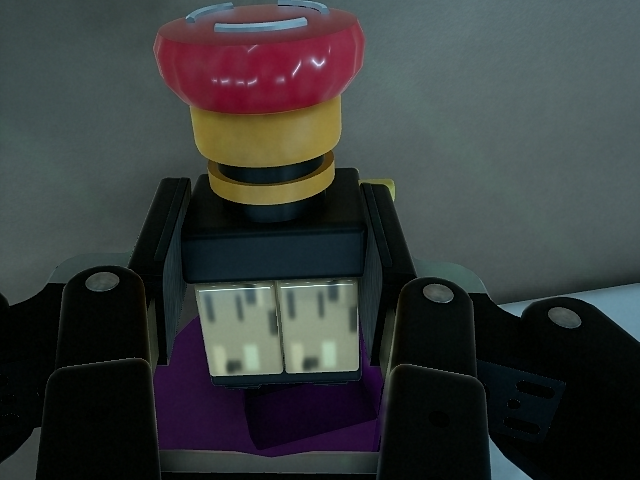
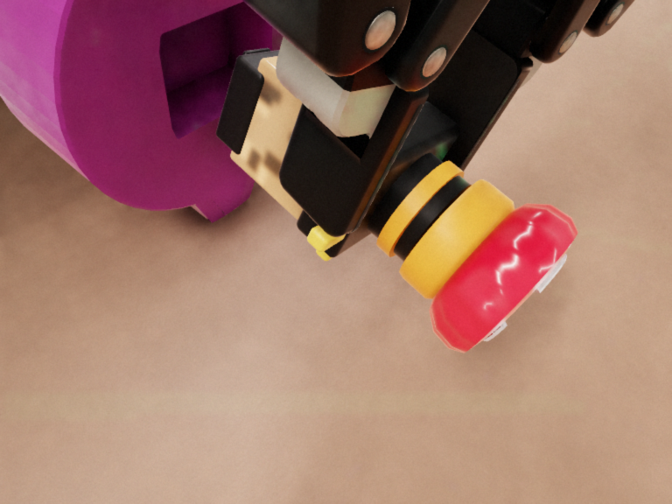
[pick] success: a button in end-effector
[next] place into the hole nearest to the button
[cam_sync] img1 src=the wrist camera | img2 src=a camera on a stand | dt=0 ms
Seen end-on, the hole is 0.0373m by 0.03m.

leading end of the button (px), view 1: (288, 356)
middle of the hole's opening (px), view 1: (310, 385)
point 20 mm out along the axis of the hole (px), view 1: (307, 335)
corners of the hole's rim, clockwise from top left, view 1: (233, 360), (358, 330), (396, 413), (253, 452)
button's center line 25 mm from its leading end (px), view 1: (281, 275)
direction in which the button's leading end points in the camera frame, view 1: [0.04, 0.86, 0.51]
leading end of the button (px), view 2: (271, 83)
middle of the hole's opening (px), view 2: (223, 66)
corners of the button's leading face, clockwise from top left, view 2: (233, 50), (327, 38), (299, 108), (210, 132)
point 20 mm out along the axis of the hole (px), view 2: (277, 100)
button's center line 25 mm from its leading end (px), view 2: (338, 140)
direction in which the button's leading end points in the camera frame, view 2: [-0.71, -0.66, 0.23]
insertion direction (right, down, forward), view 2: [-0.76, -0.55, 0.33]
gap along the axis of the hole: 13 mm
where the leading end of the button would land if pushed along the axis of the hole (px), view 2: (237, 62)
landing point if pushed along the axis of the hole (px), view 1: (292, 388)
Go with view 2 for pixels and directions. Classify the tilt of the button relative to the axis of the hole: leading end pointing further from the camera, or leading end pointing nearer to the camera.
nearer
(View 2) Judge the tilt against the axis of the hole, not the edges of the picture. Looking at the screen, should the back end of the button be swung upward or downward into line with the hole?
upward
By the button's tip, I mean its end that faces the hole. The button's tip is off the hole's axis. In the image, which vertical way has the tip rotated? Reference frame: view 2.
Up
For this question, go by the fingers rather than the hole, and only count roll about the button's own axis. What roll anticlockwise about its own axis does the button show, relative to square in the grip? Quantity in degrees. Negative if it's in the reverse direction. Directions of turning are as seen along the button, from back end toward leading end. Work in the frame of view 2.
-3
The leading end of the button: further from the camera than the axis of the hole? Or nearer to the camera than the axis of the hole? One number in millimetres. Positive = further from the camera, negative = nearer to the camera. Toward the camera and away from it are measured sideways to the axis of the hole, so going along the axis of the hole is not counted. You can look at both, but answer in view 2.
+4
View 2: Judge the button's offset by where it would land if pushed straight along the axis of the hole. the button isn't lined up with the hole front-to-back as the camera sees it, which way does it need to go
forward, toward the camera
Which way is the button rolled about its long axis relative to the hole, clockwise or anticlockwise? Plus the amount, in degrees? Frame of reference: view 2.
clockwise, 15°
